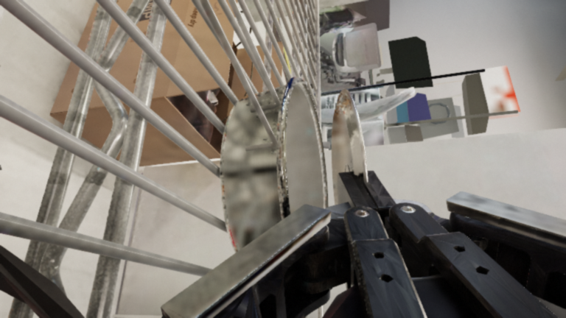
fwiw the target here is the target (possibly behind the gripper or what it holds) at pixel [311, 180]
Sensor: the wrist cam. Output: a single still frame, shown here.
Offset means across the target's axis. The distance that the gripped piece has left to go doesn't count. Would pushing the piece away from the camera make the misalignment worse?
Yes
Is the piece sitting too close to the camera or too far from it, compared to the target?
Too far
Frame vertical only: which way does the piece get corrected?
Toward the top
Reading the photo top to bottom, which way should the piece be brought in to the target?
Toward the top
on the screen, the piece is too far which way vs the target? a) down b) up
a
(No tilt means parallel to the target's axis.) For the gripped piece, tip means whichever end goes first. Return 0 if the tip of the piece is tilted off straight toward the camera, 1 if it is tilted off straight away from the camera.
0
